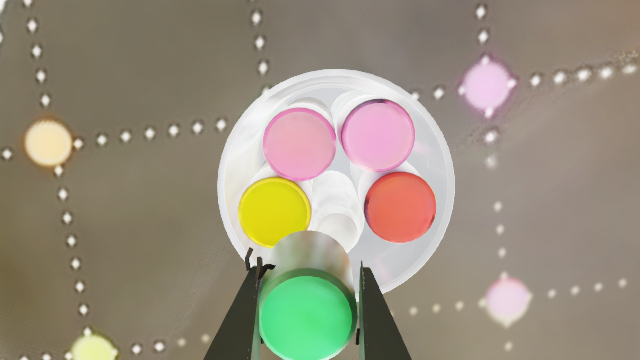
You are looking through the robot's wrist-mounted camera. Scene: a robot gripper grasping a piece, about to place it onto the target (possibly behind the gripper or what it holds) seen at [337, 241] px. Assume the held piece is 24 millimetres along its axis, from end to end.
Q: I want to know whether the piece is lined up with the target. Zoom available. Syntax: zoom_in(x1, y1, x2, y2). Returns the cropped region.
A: zoom_in(230, 180, 390, 340)
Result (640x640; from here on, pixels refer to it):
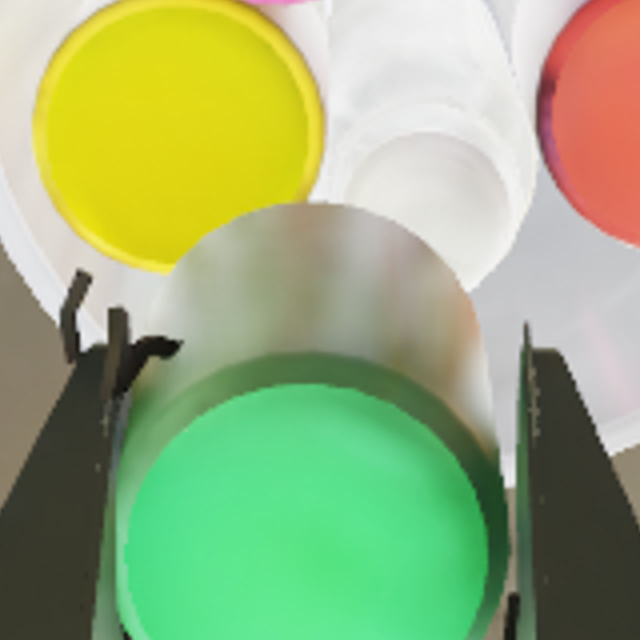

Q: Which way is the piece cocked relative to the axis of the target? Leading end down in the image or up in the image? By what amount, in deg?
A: up, 3°

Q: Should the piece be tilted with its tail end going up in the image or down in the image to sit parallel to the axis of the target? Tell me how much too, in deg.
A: up, 3°

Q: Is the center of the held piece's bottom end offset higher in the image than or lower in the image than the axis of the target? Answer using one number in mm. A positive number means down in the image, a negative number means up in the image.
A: -2

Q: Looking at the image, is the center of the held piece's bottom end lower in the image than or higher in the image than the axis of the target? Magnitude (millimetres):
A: higher, 2 mm

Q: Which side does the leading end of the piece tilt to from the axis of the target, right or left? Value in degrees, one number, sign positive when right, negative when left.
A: 0
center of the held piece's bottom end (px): (312, 368)
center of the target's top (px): (431, 245)
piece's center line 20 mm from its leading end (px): (307, 525)
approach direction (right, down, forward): [-0.01, -0.15, 0.99]
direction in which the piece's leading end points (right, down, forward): [-0.01, -0.20, 0.98]

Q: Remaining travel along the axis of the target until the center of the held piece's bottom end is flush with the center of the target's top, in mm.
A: Unclear from nearly end-on: roughly 18 to 37 mm. A look from the side would settle it.
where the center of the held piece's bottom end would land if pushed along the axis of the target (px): (316, 211)
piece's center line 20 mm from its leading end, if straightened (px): (308, 498)
